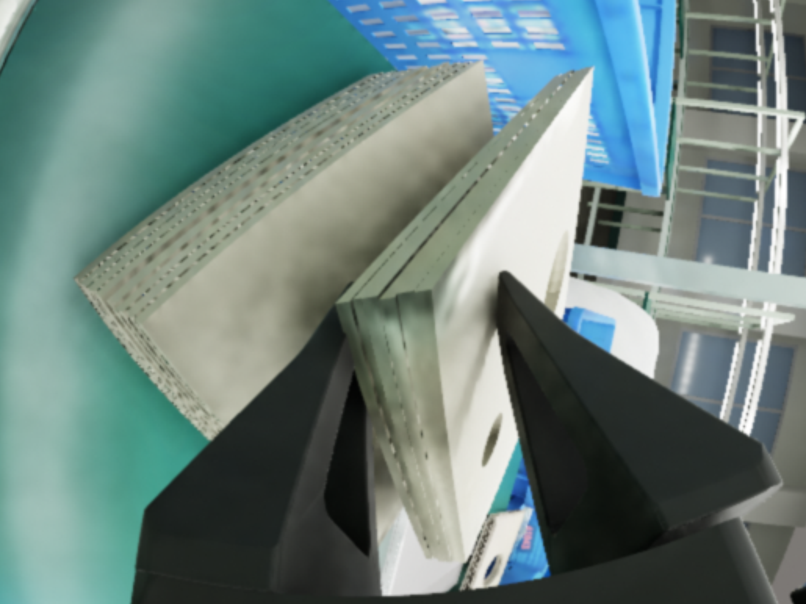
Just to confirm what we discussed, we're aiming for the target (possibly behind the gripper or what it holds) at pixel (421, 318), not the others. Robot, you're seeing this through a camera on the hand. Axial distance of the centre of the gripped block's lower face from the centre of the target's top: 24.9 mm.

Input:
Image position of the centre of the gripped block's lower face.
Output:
[494, 315]
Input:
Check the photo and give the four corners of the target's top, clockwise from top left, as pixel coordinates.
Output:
[139, 324], [483, 59], [519, 309], [374, 553]
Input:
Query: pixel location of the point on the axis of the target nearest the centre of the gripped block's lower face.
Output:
[474, 333]
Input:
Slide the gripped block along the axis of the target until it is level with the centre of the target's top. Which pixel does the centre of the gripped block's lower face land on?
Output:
[443, 302]
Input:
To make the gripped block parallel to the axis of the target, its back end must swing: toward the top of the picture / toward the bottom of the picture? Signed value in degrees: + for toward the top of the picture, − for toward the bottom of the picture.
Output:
1
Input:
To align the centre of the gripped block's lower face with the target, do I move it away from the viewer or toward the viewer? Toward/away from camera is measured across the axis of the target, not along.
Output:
toward
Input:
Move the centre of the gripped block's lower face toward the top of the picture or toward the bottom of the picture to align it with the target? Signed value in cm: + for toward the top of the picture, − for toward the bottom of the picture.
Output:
-0.92
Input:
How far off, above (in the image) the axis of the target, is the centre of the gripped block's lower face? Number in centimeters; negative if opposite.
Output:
0.92
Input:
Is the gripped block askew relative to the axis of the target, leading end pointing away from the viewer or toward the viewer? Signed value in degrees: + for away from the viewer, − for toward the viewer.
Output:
-8
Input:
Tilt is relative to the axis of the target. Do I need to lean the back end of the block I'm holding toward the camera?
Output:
Yes.
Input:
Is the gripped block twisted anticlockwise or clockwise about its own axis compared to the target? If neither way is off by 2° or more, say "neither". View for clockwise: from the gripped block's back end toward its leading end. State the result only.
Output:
clockwise
